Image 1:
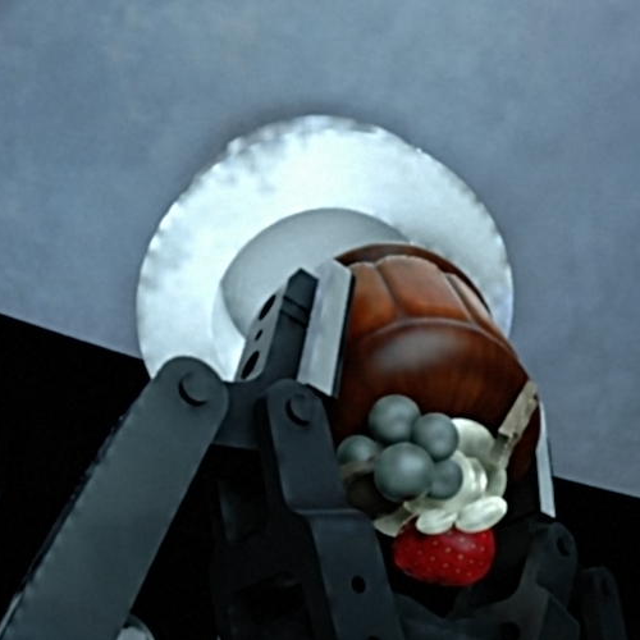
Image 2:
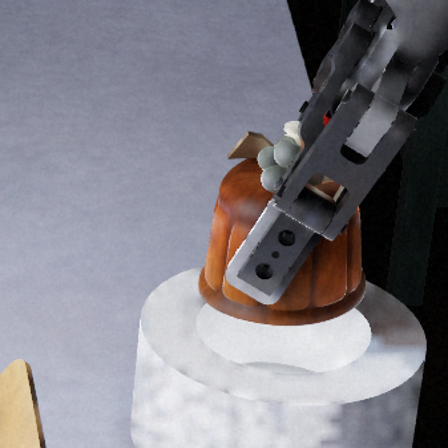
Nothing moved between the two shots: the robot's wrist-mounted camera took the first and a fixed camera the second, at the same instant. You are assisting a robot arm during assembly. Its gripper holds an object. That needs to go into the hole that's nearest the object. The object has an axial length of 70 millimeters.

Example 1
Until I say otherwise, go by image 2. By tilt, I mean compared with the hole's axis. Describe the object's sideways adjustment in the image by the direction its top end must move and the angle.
Right, 4°
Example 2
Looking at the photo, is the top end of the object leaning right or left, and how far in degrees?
Left, 4°
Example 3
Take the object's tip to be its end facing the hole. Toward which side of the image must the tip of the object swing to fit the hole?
Left
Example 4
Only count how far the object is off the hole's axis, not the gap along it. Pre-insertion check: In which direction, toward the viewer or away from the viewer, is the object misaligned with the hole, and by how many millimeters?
Away from the viewer, 15 mm
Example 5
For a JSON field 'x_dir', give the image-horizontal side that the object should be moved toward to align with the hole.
right
